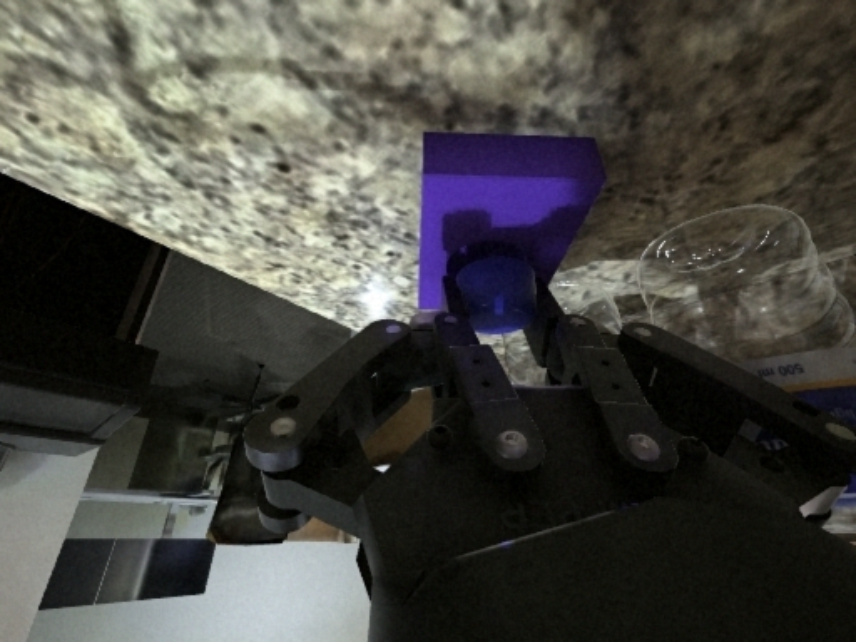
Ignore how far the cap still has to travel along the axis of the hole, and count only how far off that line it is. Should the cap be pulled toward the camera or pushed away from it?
pulled

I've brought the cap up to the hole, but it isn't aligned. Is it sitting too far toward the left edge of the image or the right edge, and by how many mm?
The right edge, 3.0 mm

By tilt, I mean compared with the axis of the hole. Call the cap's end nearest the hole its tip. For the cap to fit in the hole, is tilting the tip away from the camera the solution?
Yes

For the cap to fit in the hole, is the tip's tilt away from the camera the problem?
No
